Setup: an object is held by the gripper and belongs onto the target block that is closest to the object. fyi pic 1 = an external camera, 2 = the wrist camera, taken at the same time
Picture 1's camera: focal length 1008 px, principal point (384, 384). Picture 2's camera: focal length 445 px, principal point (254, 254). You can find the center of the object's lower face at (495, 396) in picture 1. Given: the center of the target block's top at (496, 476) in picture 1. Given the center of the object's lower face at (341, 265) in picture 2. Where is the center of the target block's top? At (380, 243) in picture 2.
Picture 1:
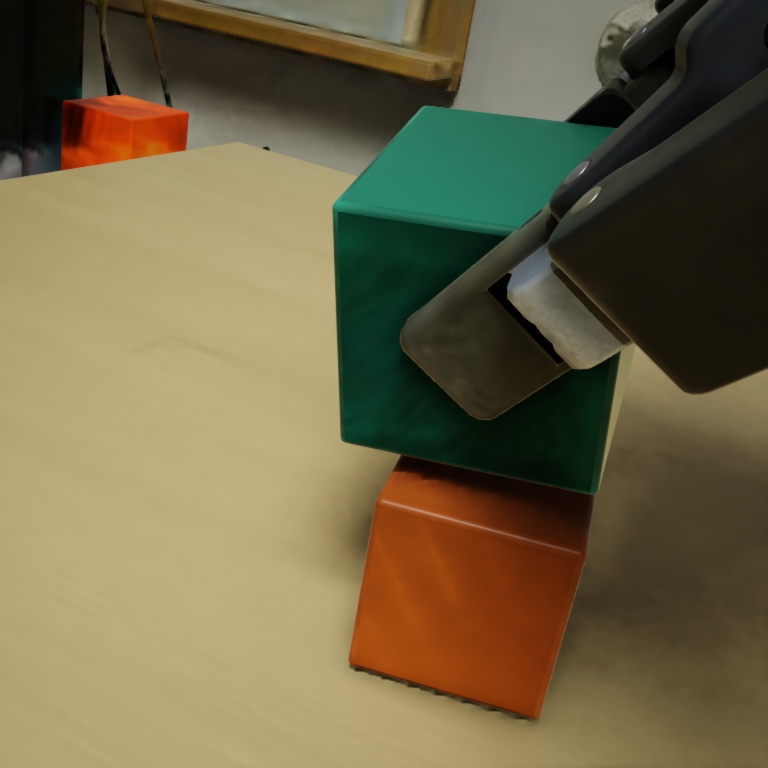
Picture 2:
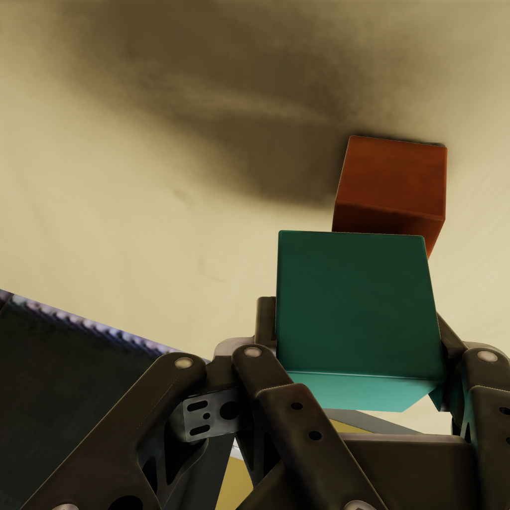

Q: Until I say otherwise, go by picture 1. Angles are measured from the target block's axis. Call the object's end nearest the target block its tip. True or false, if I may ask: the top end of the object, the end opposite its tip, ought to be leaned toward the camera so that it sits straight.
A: False
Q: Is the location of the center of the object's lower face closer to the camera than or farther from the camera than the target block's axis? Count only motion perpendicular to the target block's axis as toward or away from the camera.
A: farther
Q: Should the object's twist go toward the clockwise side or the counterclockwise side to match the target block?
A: counterclockwise
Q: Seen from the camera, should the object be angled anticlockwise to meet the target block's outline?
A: Yes
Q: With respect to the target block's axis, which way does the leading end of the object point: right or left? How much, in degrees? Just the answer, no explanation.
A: right, 6°
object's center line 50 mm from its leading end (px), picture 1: (514, 164)
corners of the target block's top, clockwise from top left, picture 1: (421, 411), (602, 458), (588, 557), (373, 498)
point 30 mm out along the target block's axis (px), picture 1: (529, 336)
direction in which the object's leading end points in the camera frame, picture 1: [0.00, 0.82, 0.57]
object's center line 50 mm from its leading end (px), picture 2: (346, 394)
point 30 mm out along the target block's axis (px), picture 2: (371, 308)
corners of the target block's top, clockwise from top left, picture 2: (334, 201), (448, 219), (420, 280), (326, 262)
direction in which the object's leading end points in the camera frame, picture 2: [0.06, -0.87, 0.50]
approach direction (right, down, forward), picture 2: [0.27, -0.79, 0.55]
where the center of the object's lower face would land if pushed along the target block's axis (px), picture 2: (345, 244)
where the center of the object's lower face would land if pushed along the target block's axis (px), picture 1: (485, 442)
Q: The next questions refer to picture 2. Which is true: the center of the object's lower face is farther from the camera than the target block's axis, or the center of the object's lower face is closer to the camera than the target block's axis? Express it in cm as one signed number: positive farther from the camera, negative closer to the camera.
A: +0.4
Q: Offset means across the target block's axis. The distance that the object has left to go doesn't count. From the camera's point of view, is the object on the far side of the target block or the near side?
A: The far side
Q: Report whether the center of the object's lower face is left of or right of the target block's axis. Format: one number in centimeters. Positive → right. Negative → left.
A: -1.3
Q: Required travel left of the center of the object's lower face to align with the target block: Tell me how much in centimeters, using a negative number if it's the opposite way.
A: -1.3
